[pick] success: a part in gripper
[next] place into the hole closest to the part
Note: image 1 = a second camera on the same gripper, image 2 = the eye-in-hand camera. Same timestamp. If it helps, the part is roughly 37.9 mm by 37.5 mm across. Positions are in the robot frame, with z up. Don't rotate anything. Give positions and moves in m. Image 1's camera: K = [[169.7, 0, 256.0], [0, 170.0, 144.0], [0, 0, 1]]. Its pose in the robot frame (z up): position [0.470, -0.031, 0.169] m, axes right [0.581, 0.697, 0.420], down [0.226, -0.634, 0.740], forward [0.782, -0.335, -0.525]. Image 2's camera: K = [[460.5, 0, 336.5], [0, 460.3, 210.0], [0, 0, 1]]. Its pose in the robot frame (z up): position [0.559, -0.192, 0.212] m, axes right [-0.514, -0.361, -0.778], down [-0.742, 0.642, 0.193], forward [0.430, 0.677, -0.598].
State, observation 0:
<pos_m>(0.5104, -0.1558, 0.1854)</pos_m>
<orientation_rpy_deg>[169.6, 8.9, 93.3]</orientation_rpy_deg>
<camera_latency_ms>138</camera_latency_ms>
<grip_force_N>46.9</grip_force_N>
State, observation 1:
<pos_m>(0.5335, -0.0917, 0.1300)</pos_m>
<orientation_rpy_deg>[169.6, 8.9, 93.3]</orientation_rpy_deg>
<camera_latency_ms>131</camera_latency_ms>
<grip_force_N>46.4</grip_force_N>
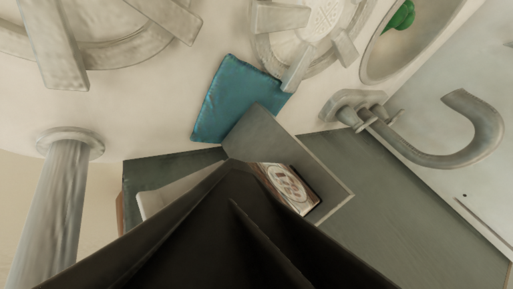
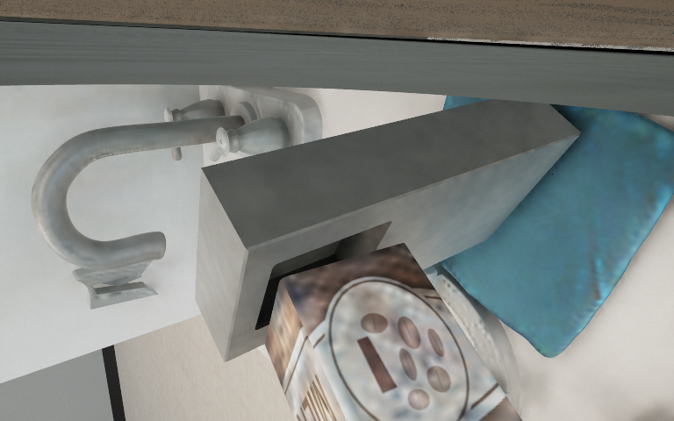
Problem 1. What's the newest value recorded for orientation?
[169.6, 8.9, 93.3]

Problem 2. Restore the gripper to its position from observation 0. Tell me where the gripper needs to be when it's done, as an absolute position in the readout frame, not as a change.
(0.5104, -0.1558, 0.1854)

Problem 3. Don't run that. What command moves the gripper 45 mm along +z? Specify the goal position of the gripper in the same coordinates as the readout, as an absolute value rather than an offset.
(0.5335, -0.0917, 0.1750)
